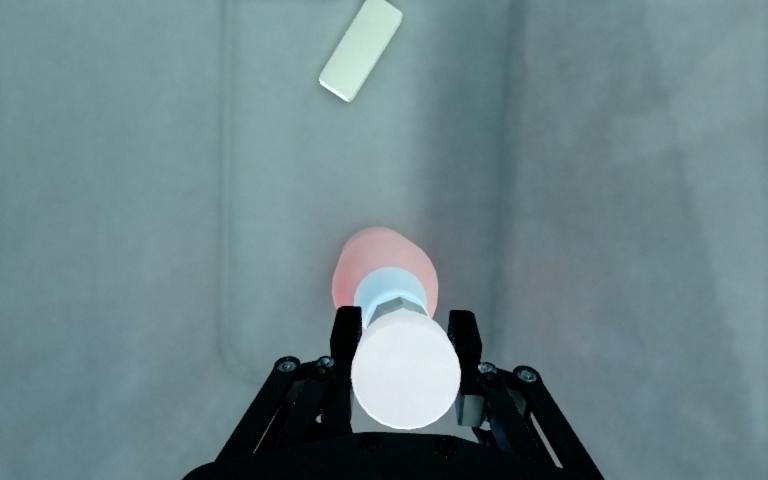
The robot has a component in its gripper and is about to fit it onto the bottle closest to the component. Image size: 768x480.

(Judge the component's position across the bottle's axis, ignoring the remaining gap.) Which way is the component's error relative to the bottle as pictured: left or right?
Left
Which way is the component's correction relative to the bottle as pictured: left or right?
Right
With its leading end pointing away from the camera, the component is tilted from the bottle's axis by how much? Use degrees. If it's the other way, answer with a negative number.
5.9
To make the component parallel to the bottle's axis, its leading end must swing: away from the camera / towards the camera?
towards
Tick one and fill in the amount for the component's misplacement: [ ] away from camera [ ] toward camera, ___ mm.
Toward camera, 0.9 mm
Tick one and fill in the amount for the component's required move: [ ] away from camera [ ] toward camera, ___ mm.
Away from camera, 0.9 mm
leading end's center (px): (404, 359)
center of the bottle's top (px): (401, 337)
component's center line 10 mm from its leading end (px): (405, 368)
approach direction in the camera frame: [-0.06, -0.07, 1.00]
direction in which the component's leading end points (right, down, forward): [0.03, 0.01, 1.00]
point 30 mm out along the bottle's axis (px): (412, 368)
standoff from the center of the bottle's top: 23.6 mm
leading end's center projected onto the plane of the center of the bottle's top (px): (397, 336)
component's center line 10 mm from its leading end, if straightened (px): (408, 371)
